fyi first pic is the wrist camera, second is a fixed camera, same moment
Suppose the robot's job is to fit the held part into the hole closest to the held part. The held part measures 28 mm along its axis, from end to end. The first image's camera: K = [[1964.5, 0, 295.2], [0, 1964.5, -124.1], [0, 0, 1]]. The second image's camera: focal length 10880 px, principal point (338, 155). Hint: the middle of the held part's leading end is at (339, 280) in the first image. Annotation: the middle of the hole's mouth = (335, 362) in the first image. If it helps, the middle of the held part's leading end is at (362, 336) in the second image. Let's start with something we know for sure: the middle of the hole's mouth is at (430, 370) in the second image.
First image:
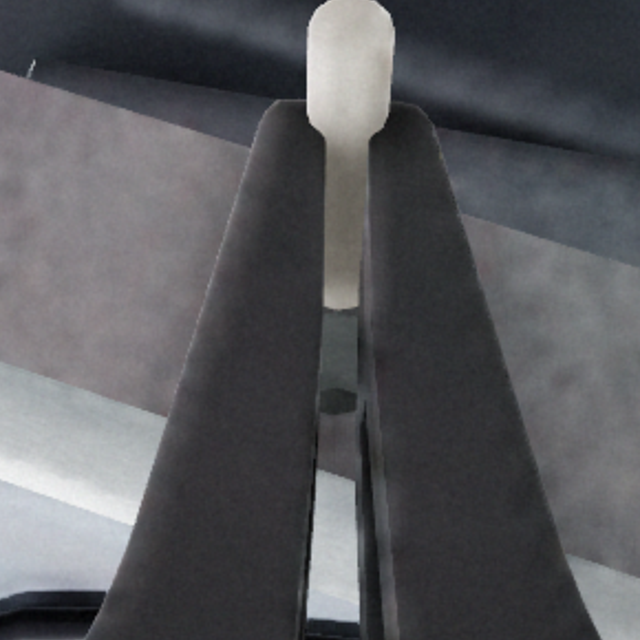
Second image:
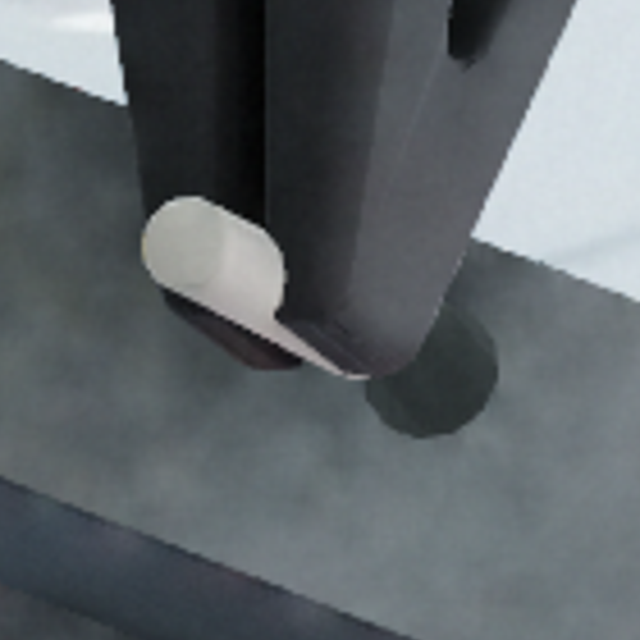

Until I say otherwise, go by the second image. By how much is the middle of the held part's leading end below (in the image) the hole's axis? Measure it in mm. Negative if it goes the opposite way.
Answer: 1.6

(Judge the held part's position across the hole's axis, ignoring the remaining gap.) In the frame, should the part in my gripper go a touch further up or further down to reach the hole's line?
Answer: up

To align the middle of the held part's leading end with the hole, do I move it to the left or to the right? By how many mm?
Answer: right, 0.4 mm

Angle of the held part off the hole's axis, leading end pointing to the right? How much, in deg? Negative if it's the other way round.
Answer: 2

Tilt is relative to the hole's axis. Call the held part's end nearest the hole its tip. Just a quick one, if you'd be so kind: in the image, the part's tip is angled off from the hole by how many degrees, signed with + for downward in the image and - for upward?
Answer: -7°
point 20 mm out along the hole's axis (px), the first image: (336, 253)
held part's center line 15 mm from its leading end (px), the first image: (345, 155)
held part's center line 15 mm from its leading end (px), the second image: (269, 287)
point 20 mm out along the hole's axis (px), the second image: (322, 254)
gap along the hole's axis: 11.3 mm
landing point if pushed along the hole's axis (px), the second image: (422, 400)
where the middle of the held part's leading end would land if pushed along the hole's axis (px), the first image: (338, 340)
